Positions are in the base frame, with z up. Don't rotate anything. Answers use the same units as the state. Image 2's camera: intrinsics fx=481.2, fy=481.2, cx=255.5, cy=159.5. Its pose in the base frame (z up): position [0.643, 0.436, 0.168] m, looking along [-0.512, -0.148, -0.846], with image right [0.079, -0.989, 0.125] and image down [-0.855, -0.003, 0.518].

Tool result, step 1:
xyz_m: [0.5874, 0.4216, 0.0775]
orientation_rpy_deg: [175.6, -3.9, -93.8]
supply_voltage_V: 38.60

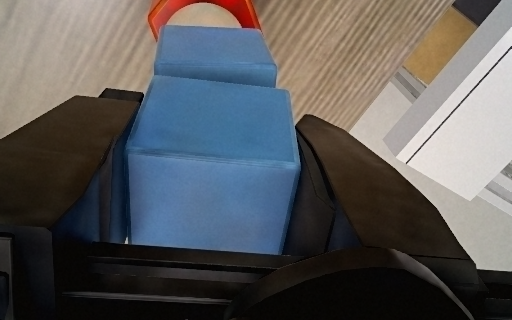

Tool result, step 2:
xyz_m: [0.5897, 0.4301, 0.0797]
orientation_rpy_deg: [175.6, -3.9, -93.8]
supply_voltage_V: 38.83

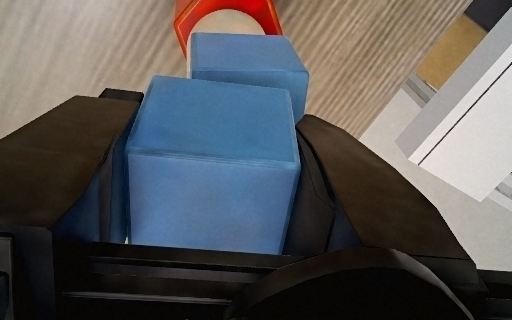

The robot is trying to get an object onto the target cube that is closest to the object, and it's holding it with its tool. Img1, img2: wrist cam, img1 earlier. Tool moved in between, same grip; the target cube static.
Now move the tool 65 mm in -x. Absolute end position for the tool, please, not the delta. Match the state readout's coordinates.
[0.5247, 0.4301, 0.0797]
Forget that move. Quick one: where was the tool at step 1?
[0.5874, 0.4216, 0.0775]
